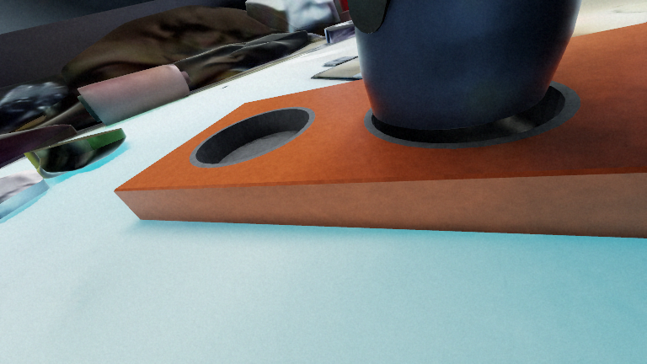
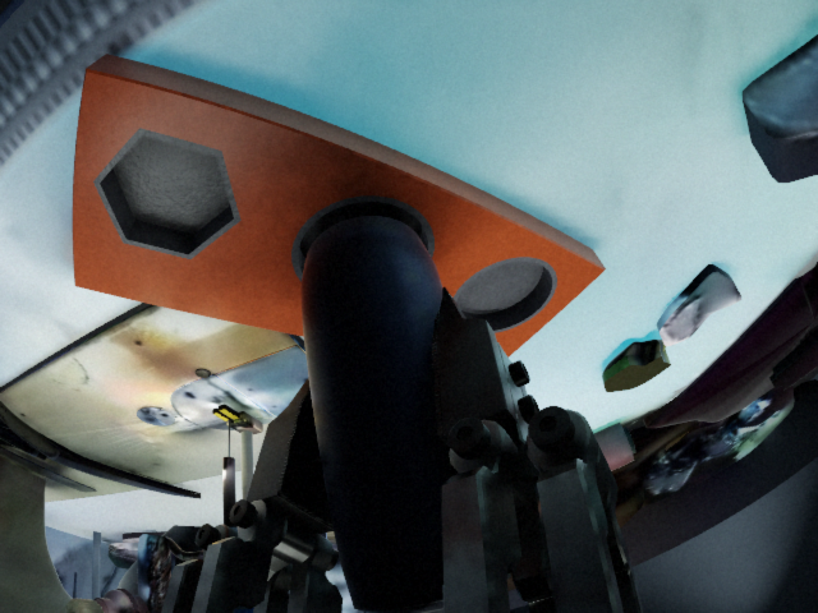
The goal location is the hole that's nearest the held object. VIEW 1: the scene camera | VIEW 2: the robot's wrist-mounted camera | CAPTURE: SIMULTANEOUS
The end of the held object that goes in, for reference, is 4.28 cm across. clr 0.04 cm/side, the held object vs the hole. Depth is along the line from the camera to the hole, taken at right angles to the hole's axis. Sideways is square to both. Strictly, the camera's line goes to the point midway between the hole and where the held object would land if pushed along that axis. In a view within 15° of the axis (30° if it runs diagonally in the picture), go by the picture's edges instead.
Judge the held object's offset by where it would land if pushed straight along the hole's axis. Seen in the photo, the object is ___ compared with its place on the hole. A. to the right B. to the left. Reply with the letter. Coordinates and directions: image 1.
B

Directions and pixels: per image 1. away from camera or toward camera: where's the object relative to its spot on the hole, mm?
away from camera, 1.7 mm

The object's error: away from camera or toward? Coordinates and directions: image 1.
Away from the camera.
